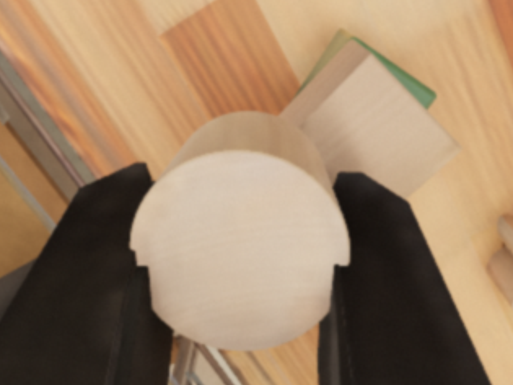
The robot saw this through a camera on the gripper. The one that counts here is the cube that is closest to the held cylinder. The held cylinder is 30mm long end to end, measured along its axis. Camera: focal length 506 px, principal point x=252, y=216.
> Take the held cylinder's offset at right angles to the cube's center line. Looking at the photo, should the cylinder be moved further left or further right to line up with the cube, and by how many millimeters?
Further right, 24.4 mm
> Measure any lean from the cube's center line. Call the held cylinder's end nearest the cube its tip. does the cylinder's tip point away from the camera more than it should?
yes
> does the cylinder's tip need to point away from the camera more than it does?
no
